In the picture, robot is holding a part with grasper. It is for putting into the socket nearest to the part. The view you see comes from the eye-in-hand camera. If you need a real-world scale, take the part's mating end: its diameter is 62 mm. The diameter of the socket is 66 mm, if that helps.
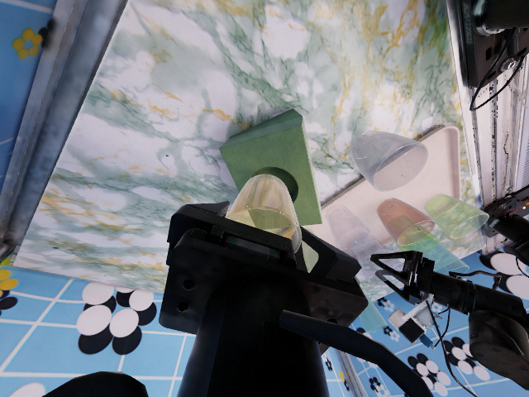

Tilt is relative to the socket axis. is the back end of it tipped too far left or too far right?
right
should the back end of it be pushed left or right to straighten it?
left
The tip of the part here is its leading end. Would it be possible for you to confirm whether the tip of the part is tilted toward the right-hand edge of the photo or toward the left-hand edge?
It is tilted toward the left-hand edge.
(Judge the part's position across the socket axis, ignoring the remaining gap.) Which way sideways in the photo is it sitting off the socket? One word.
left
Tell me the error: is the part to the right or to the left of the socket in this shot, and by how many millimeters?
To the left, 7 millimeters
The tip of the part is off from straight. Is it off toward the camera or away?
away
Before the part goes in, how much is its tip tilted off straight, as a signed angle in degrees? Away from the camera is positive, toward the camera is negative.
+4°
